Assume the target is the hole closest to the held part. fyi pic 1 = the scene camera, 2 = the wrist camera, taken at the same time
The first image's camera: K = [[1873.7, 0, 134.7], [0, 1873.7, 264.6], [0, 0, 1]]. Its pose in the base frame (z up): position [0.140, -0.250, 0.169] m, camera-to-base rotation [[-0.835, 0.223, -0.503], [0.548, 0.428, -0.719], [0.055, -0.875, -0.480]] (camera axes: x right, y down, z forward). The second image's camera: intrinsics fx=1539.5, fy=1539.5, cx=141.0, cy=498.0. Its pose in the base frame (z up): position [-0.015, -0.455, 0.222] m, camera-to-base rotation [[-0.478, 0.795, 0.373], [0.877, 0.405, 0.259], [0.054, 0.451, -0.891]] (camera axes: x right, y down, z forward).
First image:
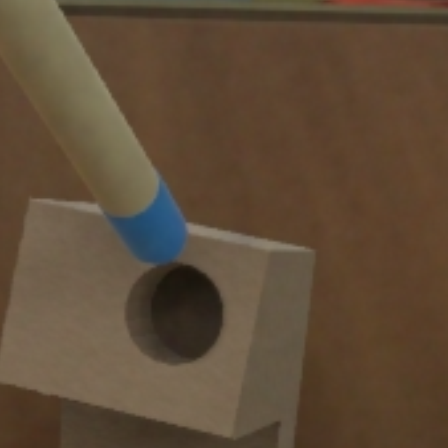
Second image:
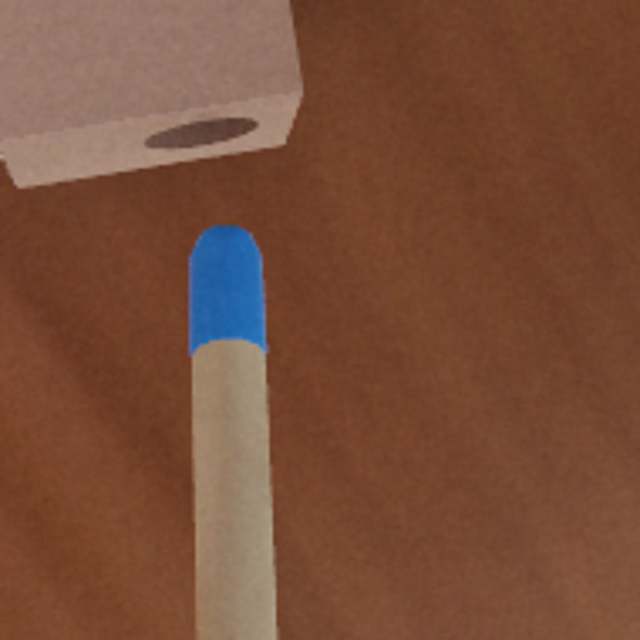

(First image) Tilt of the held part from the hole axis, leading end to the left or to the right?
Right
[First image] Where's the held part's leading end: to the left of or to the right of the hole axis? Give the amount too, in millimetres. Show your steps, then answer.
Leading end at (161, 243), hole at (174, 313)
Gap along the axis ≈ 13.8 mm
Pushed straight in, it lands at (189, 243)
Its miss has a component of 15.6 px to the right
Scale that way ≈ 7.41 px/mm
Offset = 15.6 / 7.41 = 2.1 mm
Answer: Right, 2.1 mm
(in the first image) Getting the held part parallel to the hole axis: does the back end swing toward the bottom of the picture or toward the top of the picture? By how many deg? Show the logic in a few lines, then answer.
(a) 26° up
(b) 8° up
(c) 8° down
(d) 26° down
Leading end at (161, 243)
50 mm back along its center line: (24, 23)
If it were straight, that would be at (27, 241)
The difference has a component of 222.3 px toward the top of the picture
At about 10.09 px/mm, that's 222.3 / 10.09 = 22.0 mm
Its back end leans asin(22.0 / 50) = 26° that way, so its leading end points toward the bottom of the picture
Answer: d
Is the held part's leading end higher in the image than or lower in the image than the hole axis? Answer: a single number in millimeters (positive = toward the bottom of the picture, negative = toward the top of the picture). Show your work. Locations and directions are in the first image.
Leading end at (161, 243), hole at (174, 313)
Gap along the axis ≈ 13.8 mm
Pushed straight in, it lands at (189, 243)
Its miss has a component of 70.2 px toward the top of the picture
Scale that way ≈ 7.66 px/mm
Offset = 70.2 / 7.66 = 9.2 mm
Answer: -9.2
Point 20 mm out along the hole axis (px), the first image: (131, 319)
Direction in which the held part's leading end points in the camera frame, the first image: [0.29, 0.43, 0.85]
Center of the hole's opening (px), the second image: (201, 134)
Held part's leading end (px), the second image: (224, 240)
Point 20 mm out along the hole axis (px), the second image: (228, 306)
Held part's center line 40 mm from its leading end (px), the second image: (235, 584)
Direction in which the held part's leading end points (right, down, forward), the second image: [0.00, -0.91, 0.41]
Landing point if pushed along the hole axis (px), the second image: (205, 115)
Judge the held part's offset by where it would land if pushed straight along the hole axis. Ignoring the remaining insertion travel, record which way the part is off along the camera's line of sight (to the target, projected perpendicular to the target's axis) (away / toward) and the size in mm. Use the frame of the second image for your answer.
Toward, 9.4 mm
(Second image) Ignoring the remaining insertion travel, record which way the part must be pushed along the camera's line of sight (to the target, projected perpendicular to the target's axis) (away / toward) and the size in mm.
Away, 9.4 mm
